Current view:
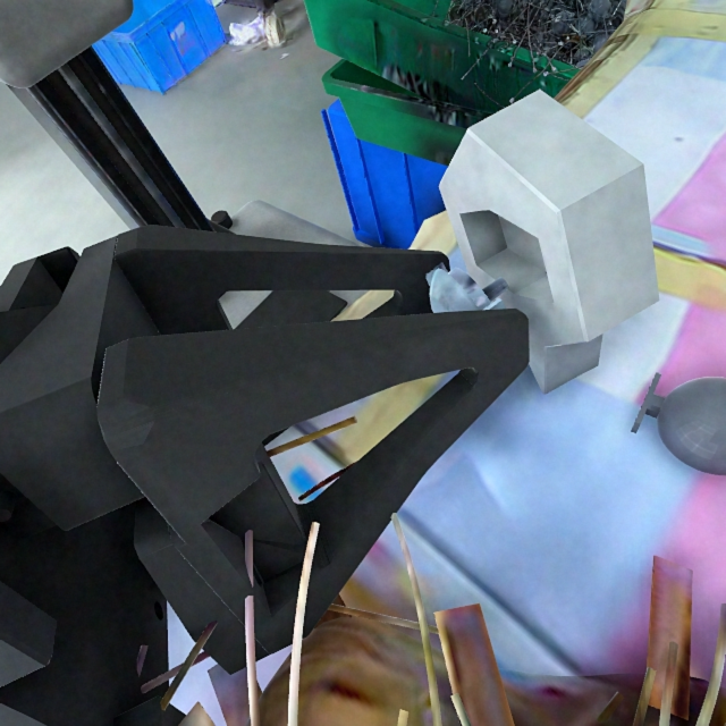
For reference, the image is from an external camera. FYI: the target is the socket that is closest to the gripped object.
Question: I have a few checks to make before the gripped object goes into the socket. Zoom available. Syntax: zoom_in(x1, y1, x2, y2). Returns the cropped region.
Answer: zoom_in(410, 160, 640, 390)
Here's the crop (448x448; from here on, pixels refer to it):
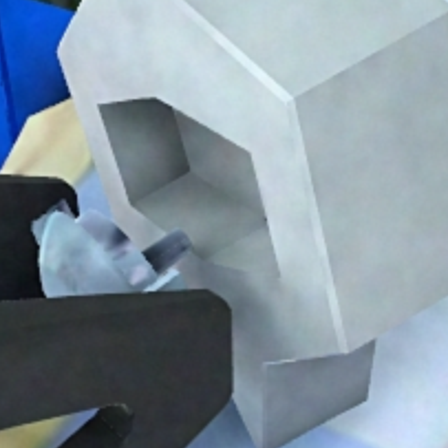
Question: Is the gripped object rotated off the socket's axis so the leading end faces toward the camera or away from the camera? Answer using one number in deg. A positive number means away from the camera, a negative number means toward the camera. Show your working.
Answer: Leading end at (184, 238)
10 mm back along its center line: (118, 287)
If it were straight, that would be at (115, 278)
The difference has a component of 2.6 px away from the camera
At about 2.46 px/mm, that's 2.6 / 2.46 = 1.1 mm
Its back end leans asin(1.1 / 10) = 6° that way, so its leading end points toward the camera
So: -6
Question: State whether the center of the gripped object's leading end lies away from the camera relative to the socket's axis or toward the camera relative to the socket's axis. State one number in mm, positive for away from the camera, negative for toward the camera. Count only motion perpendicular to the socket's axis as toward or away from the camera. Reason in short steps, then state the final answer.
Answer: Leading end at (184, 238), socket at (180, 183)
Gap along the axis ≈ 2.0 mm
Pushed straight in, it lands at (198, 231)
Its miss has a component of 7.3 px away from the camera
Scale that way ≈ 3.34 px/mm
Offset = 7.3 / 3.34 = 2.2 mm
So: 2.2
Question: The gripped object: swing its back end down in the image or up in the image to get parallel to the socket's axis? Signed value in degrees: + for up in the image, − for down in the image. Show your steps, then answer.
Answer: Leading end at (184, 238)
10 mm back along its center line: (118, 287)
If it were straight, that would be at (115, 278)
The difference has a component of 9.8 px down in the image
At about 8.07 px/mm, that's 9.8 / 8.07 = 1.2 mm
Its back end leans asin(1.2 / 10) = 7° that way, so its leading end points up in the image
So: 7
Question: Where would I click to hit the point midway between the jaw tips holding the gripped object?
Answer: (144, 277)
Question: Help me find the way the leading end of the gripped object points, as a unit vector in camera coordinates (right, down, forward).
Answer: [0.80, -0.59, -0.06]
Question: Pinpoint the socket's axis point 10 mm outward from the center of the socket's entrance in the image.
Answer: (109, 222)
